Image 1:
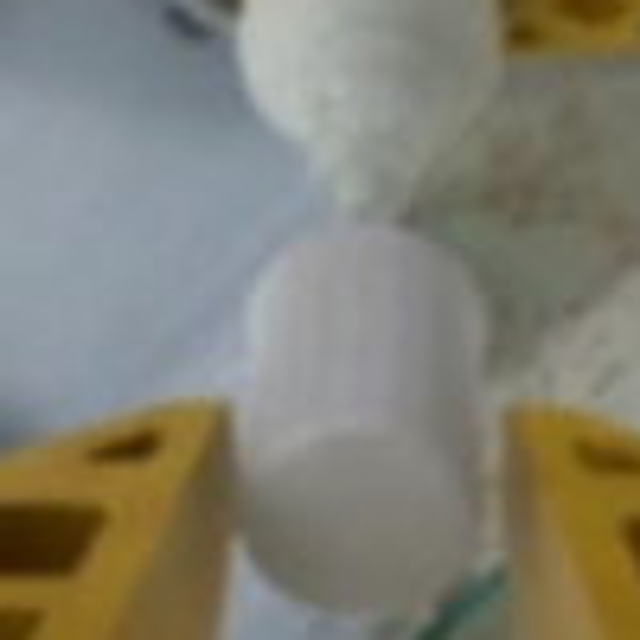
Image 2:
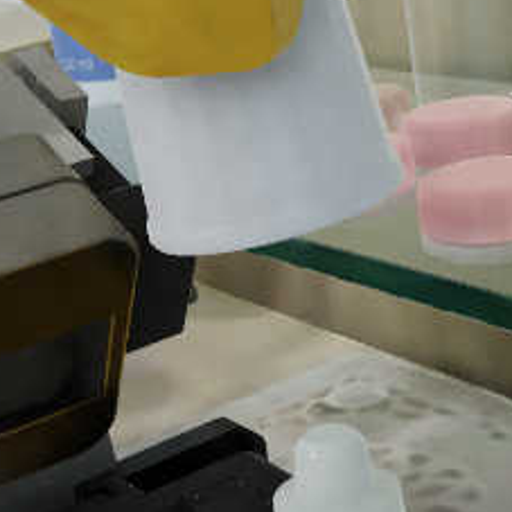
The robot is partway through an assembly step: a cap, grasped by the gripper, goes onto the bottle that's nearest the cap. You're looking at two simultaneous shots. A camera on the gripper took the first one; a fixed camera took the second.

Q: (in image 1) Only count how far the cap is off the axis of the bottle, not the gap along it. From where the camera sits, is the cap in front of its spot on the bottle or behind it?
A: in front
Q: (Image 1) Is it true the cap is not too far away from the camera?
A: Yes
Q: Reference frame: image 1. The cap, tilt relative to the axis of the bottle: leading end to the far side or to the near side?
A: far side
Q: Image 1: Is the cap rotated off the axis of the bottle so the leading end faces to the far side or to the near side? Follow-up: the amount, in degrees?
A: far side, 7°
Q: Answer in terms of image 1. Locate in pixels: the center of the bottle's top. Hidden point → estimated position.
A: [367, 215]
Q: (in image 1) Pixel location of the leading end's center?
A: [366, 324]
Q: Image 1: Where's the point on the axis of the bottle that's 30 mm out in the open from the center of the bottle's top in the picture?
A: [362, 379]
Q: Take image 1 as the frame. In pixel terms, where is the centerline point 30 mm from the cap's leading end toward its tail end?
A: [360, 530]
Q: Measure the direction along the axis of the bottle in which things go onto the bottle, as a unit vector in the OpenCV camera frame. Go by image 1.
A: [0.03, -0.49, 0.87]
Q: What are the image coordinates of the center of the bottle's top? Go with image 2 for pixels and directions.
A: [327, 433]
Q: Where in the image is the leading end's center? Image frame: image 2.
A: [278, 209]
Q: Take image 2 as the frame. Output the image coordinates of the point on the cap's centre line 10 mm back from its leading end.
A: [249, 107]
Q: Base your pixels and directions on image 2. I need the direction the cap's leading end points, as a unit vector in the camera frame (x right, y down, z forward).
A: [0.26, 0.92, 0.30]
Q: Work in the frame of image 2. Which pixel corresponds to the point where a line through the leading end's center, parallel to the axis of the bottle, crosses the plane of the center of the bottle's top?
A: [313, 432]
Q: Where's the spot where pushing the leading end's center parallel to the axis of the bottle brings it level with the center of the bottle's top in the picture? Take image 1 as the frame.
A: [370, 204]
